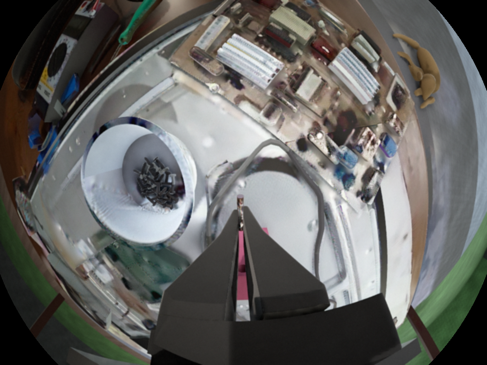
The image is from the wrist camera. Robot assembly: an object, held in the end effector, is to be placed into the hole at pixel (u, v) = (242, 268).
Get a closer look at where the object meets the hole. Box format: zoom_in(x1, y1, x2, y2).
zoom_in(170, 180, 290, 300)
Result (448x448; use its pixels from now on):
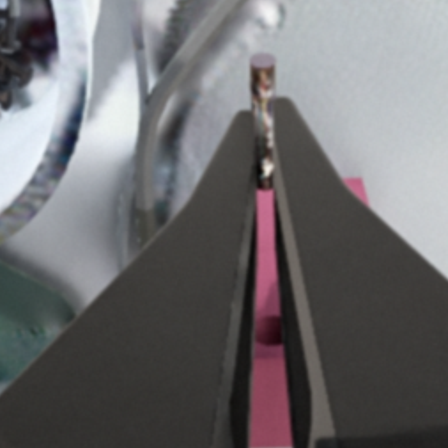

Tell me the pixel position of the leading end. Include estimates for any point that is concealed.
[265, 183]

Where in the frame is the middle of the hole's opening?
[272, 330]

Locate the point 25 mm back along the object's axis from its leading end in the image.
[259, 61]

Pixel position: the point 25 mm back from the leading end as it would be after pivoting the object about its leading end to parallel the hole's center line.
[259, 51]

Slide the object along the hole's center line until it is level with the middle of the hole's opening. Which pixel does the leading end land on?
[270, 304]

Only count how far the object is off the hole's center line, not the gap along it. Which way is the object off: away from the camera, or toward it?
away

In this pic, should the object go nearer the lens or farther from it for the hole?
Nearer

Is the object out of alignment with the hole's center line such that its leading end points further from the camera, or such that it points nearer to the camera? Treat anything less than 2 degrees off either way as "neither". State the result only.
further

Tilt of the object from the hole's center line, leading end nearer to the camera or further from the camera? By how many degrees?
further, 9 degrees
